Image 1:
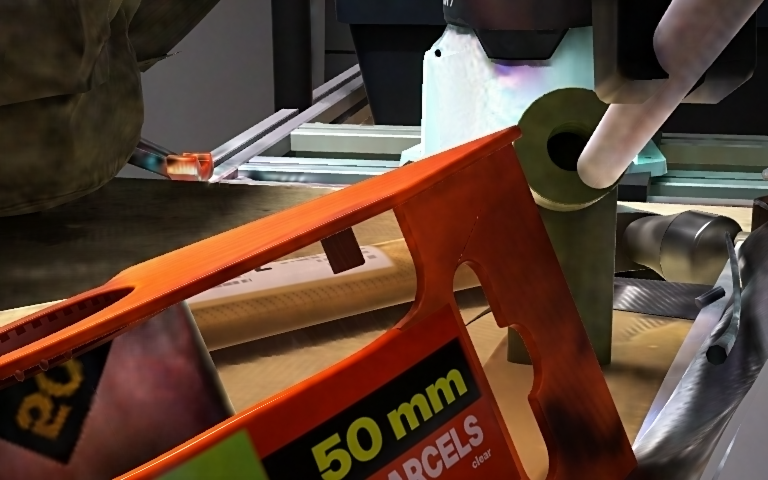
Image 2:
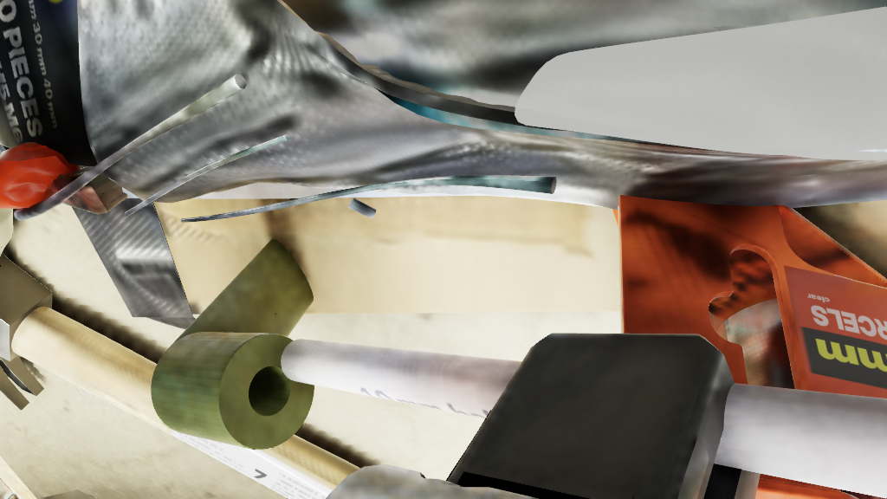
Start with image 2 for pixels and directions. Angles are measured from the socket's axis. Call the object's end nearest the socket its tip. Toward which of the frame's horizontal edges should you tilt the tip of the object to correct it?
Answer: Toward the bottom edge
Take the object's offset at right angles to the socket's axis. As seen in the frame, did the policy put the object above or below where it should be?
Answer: Above
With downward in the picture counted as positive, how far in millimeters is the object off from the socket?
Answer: -6.5 mm
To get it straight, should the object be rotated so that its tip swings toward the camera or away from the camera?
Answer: Toward the camera
